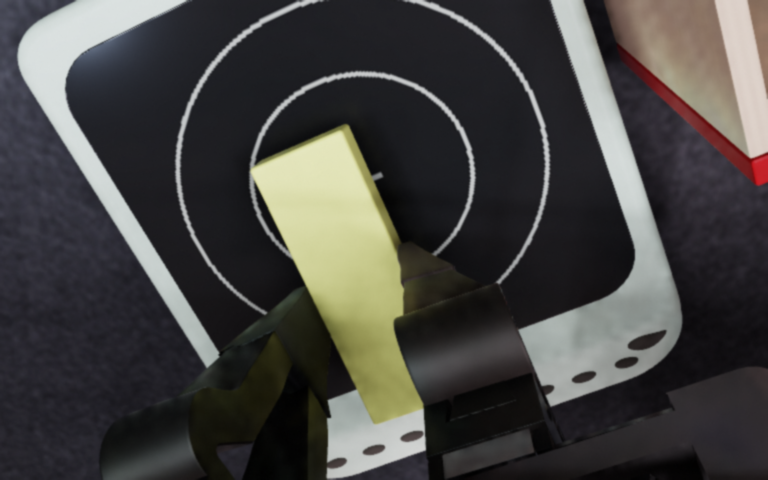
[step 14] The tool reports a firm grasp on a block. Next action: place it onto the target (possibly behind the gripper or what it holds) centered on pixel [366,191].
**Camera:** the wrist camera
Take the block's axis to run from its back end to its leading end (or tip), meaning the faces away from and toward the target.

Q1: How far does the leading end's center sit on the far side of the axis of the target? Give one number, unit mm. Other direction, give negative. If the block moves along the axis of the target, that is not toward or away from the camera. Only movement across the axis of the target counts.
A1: 19.7
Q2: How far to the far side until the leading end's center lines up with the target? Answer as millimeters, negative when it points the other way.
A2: -19.7
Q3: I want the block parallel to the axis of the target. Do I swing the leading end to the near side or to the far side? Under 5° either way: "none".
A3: Near side
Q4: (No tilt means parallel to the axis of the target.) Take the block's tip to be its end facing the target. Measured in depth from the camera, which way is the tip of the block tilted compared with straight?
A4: Away from the camera
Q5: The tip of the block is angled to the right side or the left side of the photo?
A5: It is angled to the right side.
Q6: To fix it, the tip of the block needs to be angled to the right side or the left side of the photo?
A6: It needs to be angled to the left side.
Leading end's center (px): (364, 272)
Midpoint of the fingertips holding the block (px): (363, 276)
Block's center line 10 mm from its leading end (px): (359, 284)
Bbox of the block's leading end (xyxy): [259, 122, 461, 405]
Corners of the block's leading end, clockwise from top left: (259, 160), (348, 122), (461, 376), (378, 405)
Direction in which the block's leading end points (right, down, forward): [0.09, -0.30, 0.95]
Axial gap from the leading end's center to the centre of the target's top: 10.7 mm
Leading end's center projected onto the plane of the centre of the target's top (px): (365, 255)
